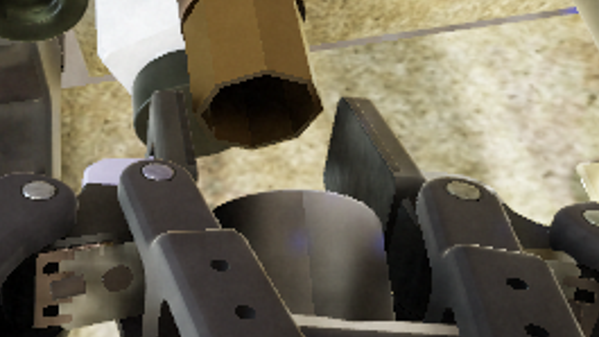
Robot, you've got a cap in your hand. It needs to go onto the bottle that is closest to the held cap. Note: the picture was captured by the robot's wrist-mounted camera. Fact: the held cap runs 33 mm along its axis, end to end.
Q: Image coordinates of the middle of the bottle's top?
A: [258, 112]
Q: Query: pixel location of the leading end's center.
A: [286, 226]
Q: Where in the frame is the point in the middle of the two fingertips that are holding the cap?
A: [253, 132]
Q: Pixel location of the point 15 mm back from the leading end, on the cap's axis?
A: [292, 309]
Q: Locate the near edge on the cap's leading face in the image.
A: [277, 185]
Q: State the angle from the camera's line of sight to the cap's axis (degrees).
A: 65°
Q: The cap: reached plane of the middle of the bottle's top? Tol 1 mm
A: no
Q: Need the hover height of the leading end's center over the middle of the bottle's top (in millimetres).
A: 29 mm
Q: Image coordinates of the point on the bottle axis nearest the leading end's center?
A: [281, 238]
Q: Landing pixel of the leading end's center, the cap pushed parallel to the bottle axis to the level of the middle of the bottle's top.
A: [262, 99]
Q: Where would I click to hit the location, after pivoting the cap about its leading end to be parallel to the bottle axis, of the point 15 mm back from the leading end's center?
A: [301, 306]
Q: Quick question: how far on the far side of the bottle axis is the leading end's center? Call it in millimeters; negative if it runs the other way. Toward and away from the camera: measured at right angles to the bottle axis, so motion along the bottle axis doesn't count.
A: -4
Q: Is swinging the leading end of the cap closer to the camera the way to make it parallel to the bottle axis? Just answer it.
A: no
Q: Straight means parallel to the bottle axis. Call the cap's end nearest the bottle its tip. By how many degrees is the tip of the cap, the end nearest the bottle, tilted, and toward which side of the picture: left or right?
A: 5° to the right
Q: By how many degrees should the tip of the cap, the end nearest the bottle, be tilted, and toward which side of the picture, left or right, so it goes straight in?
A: 5° to the left
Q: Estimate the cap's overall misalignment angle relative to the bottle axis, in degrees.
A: 7°
